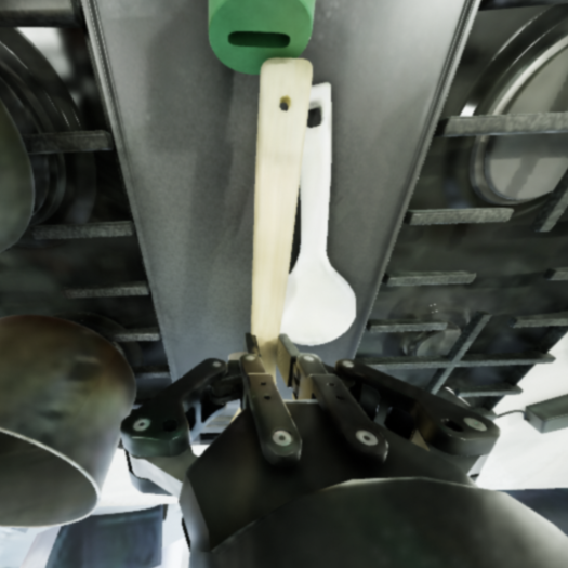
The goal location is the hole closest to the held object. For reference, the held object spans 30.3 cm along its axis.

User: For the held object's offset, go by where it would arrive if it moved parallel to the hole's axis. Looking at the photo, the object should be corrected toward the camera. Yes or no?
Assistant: Yes

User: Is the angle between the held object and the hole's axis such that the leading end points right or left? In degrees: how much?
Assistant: 1° left

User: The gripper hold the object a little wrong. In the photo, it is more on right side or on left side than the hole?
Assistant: Right side

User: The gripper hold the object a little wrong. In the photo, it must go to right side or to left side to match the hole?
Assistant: Left side

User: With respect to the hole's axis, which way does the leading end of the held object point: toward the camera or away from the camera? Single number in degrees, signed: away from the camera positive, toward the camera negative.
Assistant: +1

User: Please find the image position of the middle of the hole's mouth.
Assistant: (259, 39)

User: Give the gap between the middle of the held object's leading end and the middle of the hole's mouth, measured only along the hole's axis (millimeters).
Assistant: 1.8

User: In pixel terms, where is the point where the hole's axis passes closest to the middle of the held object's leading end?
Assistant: (258, 44)

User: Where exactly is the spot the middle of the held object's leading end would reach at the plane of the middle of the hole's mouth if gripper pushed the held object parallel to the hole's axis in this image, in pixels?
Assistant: (287, 57)
